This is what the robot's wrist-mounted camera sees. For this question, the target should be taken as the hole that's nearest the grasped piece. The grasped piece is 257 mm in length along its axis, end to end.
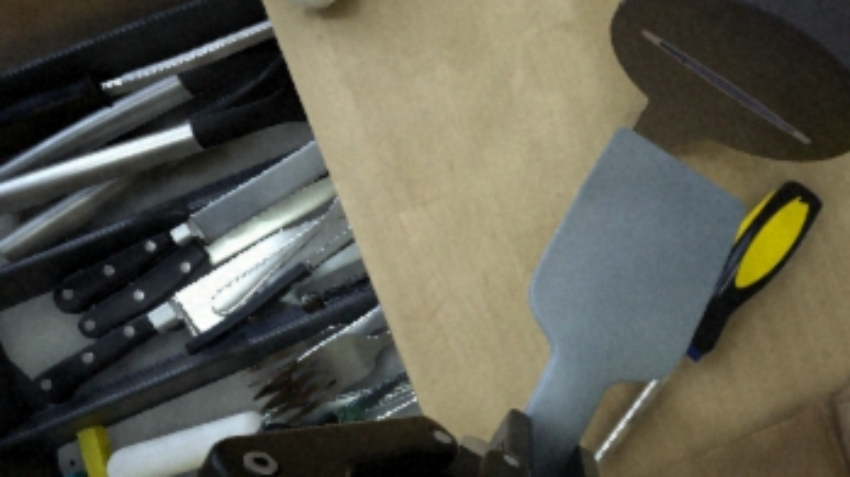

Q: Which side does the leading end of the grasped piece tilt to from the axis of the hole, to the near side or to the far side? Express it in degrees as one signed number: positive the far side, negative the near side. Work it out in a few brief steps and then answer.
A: If it were straight, the grasped piece would be seen about 70° from end-on
It's seen about 60° from end-on
Its tail end leans 70 - 60 = 10° to the near side, so its leading end points to the far side
Answer: 10
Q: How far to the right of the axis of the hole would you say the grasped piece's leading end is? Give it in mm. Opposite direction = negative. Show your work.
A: Leading end at (685, 164), hole at (727, 88)
Gap along the axis ≈ 30.9 mm
Pushed straight in, it lands at (729, 88)
Its miss has a component of 1.0 px right
Scale that way ≈ 2.9 px/mm
Offset = 1.0 / 2.9 = 0.3 mm
Answer: 0.3
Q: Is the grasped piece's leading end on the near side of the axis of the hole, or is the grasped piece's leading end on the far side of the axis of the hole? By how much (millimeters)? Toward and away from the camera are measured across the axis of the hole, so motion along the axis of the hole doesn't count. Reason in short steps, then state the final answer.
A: Leading end at (685, 164), hole at (727, 88)
Gap along the axis ≈ 30.9 mm
Pushed straight in, it lands at (729, 88)
Its miss has a component of 0.6 px to the near side
Scale that way ≈ 1.42 px/mm
Offset = 0.6 / 1.42 = 0.4 mm
Answer: Near side, 0.4 mm
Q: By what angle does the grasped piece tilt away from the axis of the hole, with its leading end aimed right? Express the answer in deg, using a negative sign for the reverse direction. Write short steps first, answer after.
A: Leading end at (685, 164)
50 mm back along its center line: (623, 287)
If it were straight, that would be at (614, 289)
The difference has a component of 7.0 px right
At about 3.01 px/mm, that's 7.0 / 3.01 = 2.3 mm
Its tail end leans asin(2.3 / 50) = 3° that way, so its leading end points left
Answer: -3
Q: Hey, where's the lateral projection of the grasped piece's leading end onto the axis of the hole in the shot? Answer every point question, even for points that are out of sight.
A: (684, 164)
